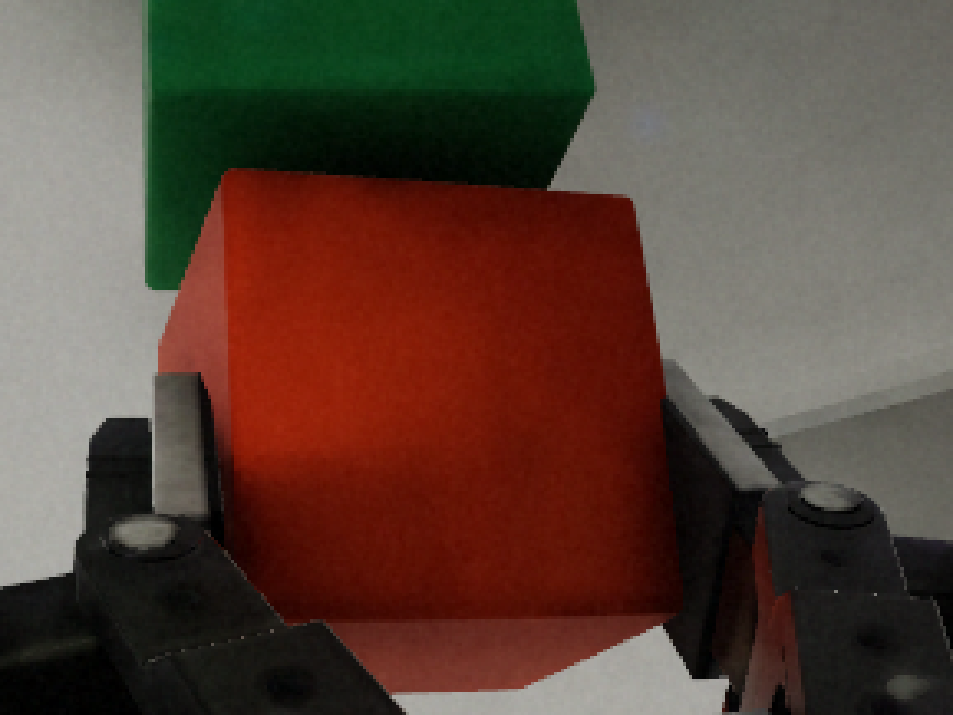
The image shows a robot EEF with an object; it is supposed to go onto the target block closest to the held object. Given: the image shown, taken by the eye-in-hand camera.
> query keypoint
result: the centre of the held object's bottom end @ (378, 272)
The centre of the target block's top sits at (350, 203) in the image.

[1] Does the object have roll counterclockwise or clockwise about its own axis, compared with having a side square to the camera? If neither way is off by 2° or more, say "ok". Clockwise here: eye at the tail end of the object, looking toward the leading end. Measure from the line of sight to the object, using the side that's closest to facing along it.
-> Clockwise
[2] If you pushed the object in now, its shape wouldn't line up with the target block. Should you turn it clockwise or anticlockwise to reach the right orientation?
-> Turn it anticlockwise.
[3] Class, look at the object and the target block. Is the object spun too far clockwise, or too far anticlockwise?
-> clockwise
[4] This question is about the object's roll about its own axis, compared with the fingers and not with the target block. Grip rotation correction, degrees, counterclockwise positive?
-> +9°
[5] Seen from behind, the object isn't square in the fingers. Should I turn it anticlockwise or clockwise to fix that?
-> anticlockwise
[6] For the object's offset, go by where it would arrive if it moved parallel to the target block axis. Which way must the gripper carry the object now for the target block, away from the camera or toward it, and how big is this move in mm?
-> Toward the camera, 10 mm.
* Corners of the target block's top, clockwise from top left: (149, 88), (602, 92), (500, 291), (143, 294)
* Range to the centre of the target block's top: 17.3 cm
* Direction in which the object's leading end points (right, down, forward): [-0.01, -0.89, 0.45]
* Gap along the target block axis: 5 mm
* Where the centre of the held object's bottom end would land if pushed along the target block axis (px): (375, 240)
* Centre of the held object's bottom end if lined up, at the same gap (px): (353, 237)
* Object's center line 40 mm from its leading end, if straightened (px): (405, 581)
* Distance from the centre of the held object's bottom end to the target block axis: 11 mm
